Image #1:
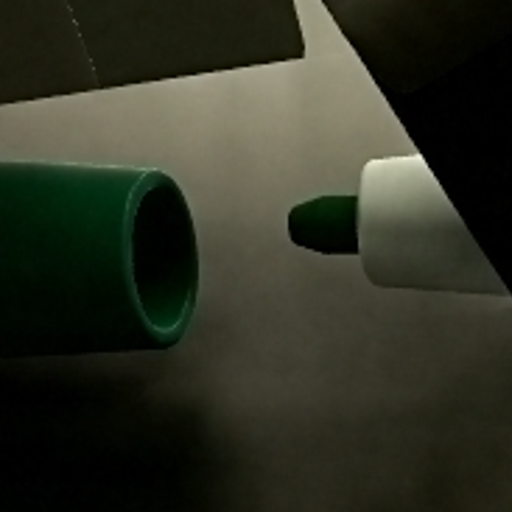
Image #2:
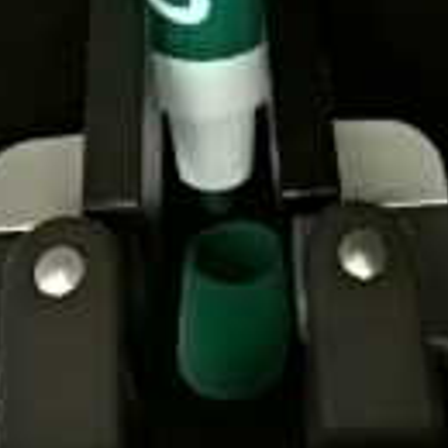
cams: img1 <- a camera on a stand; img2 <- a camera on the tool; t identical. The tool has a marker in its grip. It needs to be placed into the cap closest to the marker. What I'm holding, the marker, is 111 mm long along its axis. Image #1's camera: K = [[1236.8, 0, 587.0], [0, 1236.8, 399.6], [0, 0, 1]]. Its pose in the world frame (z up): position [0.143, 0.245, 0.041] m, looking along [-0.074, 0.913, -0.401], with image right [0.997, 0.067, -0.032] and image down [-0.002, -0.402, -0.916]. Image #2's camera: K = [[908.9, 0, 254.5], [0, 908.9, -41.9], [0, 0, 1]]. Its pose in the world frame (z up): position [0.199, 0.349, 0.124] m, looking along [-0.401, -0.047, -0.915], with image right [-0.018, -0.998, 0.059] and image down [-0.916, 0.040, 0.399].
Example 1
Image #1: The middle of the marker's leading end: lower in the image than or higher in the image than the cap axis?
Higher

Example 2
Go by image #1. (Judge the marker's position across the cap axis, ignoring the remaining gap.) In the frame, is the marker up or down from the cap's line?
It's up from the line in the frame.

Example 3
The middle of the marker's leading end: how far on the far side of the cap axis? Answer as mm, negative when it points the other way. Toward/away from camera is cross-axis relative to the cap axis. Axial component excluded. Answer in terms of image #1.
+1.9

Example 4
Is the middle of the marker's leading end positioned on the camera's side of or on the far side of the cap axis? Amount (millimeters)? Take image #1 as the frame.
Far side, 1.9 mm

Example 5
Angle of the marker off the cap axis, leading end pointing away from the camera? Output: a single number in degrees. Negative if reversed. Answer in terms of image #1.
-0.9
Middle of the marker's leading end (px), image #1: [291, 225]
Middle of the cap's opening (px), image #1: [164, 258]
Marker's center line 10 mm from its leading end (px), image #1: [403, 223]
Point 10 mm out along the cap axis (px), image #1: [276, 257]
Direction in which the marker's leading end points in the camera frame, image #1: [-1.00, 0.01, 0.06]
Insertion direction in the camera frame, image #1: [-1.00, 0.00, 0.07]
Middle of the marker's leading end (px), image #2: [218, 207]
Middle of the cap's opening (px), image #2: [236, 252]
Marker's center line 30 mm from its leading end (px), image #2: [207, 33]
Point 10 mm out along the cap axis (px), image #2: [234, 201]
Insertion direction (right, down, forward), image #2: [0.02, 0.92, 0.40]
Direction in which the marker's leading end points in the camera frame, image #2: [0.04, 0.91, 0.40]
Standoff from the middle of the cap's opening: 10.9 mm
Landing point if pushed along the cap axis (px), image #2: [220, 263]
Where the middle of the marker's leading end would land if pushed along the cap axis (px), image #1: [171, 226]
